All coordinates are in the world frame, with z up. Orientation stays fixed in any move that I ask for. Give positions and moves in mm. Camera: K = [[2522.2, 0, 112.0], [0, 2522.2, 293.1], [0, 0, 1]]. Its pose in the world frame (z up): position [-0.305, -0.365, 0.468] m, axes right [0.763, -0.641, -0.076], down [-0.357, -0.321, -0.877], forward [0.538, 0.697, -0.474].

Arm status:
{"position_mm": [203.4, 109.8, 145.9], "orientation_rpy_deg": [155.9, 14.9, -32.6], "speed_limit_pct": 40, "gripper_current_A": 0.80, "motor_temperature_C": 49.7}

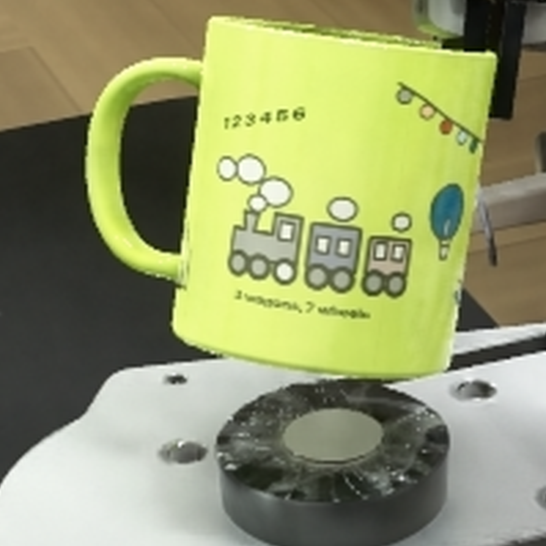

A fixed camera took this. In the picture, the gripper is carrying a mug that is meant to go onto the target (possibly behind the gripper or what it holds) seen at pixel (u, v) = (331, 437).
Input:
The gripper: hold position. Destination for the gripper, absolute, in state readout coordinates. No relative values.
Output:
[203.4, 109.8, 145.9]
